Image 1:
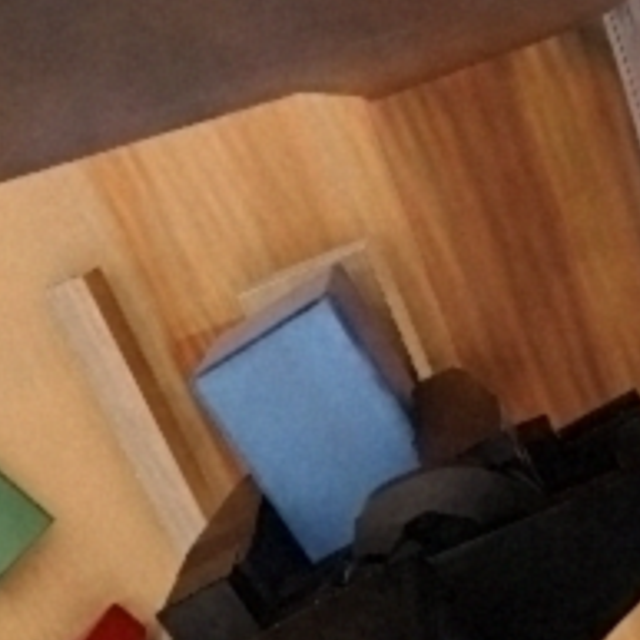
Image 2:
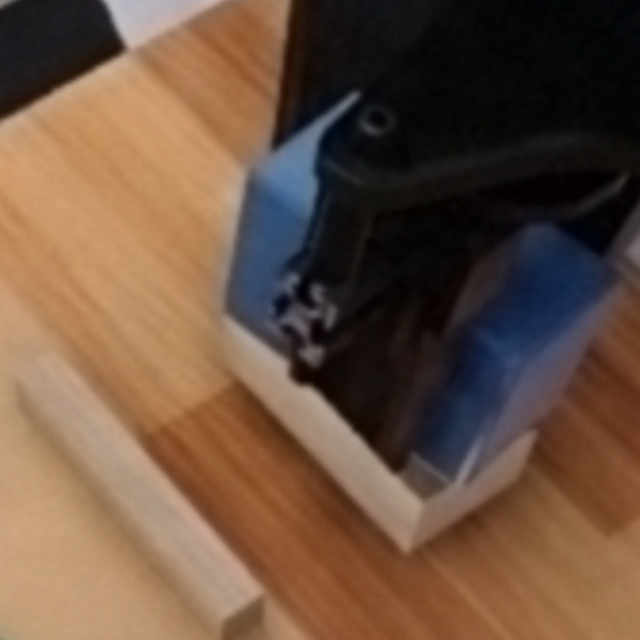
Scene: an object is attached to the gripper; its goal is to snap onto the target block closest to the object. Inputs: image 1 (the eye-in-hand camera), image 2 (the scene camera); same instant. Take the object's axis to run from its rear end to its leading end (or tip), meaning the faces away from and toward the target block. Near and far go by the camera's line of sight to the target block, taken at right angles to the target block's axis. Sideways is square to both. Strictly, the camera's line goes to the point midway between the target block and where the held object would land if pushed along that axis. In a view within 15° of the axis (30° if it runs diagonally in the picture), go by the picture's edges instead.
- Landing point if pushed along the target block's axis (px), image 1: (358, 417)
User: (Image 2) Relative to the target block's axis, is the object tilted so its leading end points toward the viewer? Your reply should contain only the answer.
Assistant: Yes
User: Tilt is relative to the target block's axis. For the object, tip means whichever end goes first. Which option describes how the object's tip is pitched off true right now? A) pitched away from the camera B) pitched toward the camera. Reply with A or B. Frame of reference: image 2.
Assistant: B
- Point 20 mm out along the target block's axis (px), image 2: (398, 273)
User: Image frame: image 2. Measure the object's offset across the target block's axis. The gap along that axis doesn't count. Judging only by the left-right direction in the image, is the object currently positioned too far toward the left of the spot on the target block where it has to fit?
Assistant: No
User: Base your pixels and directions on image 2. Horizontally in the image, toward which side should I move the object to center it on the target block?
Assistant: The left.
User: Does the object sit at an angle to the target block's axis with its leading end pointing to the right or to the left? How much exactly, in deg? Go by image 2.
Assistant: 3° left
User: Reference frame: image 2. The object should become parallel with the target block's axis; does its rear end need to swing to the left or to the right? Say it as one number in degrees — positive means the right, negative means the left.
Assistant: -3
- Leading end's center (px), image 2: (385, 359)
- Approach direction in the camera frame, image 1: [0.09, -0.35, 0.93]
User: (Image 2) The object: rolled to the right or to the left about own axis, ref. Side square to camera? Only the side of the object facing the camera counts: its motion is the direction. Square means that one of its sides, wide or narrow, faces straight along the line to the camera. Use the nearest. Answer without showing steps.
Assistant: Left
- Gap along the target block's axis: 3.2 mm
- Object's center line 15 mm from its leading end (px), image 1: (351, 446)
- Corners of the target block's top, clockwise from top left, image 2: (221, 298), (336, 226), (542, 425), (423, 506)
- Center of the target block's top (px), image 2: (378, 360)
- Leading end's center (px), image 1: (356, 422)
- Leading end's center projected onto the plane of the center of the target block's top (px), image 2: (382, 372)
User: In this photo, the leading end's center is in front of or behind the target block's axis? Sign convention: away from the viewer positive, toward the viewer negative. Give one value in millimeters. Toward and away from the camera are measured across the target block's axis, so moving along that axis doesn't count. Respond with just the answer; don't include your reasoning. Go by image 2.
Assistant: -2.5
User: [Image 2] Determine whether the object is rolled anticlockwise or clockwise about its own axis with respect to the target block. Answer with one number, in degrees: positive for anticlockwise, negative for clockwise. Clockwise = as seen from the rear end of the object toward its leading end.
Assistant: 9
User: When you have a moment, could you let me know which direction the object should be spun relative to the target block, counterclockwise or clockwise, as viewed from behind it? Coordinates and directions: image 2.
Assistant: Clockwise
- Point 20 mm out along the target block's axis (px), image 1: (343, 439)
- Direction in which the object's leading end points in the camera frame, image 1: [0.01, -0.30, 0.95]
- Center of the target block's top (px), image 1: (358, 404)
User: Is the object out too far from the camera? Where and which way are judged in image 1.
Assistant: Yes
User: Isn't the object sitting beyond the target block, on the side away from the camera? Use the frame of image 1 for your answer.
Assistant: Yes
